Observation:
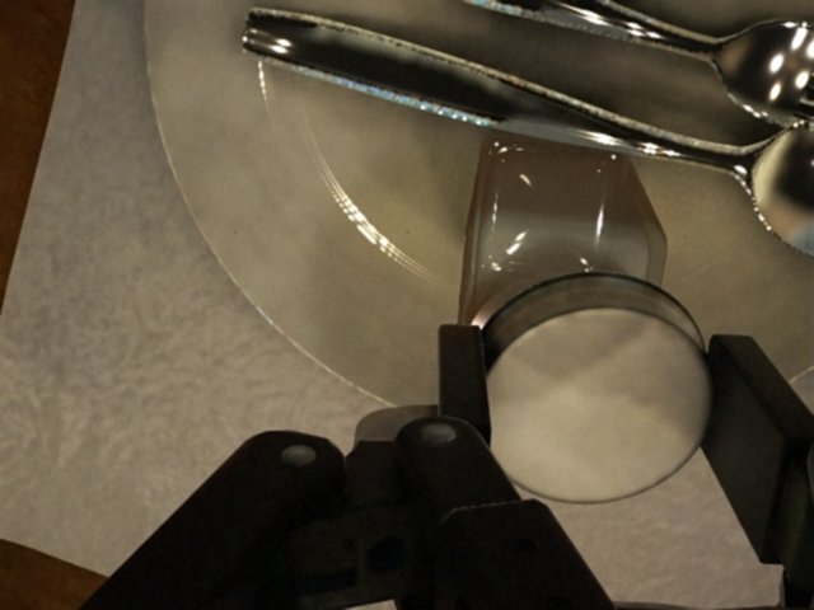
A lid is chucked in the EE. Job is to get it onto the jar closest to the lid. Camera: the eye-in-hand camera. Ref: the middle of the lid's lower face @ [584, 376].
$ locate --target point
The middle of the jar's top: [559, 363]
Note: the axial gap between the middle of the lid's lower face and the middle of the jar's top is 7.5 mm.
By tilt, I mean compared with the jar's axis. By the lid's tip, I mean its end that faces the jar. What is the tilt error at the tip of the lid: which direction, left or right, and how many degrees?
Left, 5°
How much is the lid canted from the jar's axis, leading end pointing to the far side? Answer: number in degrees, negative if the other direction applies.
-7
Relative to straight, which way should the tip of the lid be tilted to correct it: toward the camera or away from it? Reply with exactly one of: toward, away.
away
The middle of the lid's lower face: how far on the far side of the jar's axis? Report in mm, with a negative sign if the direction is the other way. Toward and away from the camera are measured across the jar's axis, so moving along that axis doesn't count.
0
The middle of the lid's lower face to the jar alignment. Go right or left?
left
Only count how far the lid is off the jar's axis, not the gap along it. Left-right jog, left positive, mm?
4 mm
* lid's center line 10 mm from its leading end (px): [593, 407]
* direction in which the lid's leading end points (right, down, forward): [0.01, -0.47, 0.88]
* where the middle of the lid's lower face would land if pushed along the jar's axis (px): [582, 359]
